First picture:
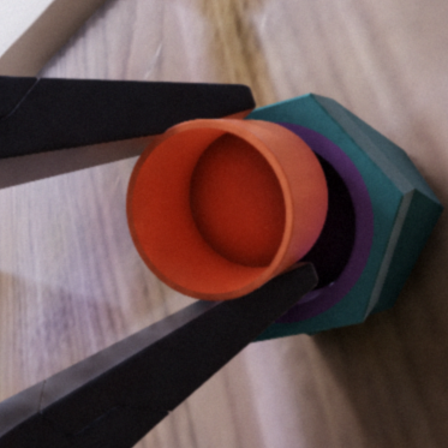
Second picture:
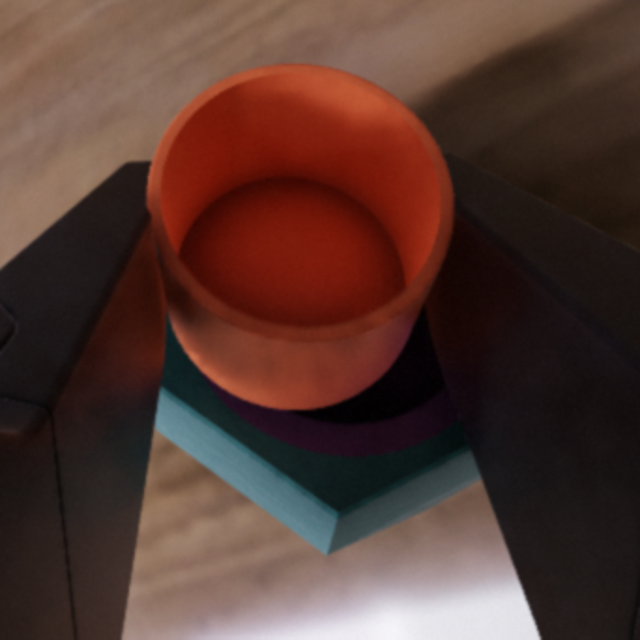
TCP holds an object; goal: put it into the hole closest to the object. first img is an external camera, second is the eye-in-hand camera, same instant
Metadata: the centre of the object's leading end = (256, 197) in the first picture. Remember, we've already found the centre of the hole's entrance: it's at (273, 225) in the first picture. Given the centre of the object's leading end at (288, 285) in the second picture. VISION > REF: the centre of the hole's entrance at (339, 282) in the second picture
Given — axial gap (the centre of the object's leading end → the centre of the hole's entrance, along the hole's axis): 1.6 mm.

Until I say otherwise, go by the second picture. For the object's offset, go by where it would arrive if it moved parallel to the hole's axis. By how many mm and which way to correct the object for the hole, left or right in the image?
5.7 mm right

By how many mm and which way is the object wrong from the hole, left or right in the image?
5.7 mm left

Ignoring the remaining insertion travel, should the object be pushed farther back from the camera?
Yes.

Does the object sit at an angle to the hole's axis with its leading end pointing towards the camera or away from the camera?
away

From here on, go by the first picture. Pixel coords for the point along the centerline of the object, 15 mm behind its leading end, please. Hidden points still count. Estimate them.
(228, 206)

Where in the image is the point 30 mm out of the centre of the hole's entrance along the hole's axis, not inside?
(220, 245)

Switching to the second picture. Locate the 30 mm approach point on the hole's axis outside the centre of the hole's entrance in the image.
(359, 153)

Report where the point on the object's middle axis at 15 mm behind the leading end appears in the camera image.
(294, 232)

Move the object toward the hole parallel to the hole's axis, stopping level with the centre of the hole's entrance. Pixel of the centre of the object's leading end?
(288, 290)

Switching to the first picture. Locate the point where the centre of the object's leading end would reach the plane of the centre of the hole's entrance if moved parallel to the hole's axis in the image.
(258, 197)

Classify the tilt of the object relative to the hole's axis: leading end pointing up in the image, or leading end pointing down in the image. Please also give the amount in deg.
1° up

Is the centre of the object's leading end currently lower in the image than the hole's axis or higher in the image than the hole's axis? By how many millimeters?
5.9 mm higher

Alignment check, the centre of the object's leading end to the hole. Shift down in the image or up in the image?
down
